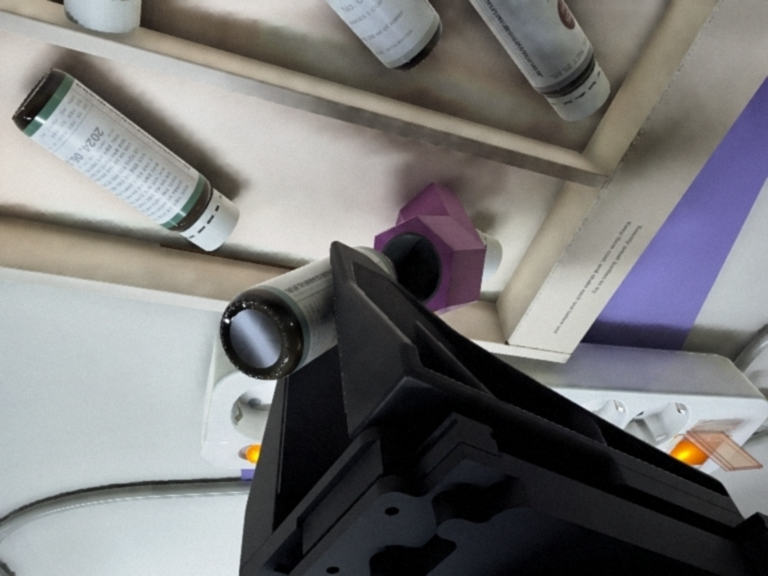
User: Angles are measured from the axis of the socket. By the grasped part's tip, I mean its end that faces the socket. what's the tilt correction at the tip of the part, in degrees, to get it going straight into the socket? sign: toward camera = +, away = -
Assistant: +10°
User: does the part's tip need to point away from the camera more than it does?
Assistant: no
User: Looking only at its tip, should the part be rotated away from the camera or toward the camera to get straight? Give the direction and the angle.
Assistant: Toward the camera, 10°
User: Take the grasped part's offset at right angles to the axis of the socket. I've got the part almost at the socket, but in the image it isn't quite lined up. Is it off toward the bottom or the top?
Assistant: bottom
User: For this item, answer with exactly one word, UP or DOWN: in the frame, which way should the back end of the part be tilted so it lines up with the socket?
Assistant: UP
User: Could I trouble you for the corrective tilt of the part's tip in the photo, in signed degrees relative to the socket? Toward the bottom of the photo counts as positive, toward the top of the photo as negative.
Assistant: +10°
